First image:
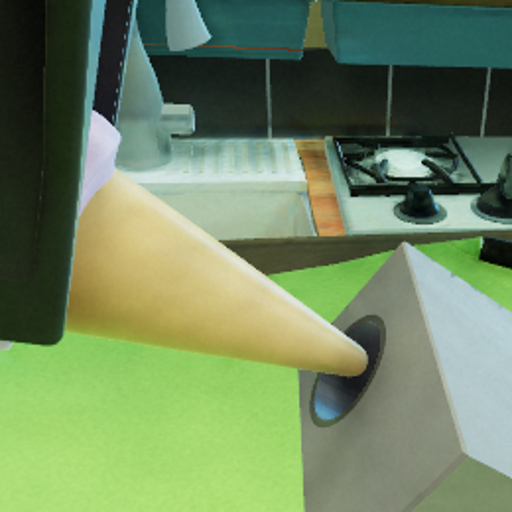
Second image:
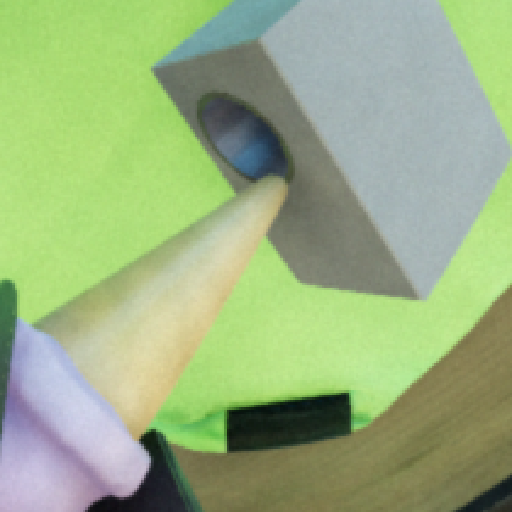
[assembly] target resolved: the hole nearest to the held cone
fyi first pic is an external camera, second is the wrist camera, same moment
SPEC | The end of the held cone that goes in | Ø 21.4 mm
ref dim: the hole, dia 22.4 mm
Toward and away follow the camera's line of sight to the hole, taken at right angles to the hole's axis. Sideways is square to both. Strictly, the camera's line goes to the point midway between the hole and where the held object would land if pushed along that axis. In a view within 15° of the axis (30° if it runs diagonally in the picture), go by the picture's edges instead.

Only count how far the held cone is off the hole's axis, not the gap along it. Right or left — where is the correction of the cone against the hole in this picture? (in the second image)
Left
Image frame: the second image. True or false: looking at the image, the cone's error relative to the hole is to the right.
True
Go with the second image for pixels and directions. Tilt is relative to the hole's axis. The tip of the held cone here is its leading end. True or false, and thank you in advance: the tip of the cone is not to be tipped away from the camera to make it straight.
False
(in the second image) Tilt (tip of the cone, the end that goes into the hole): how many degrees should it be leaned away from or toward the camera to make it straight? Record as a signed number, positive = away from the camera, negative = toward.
6°
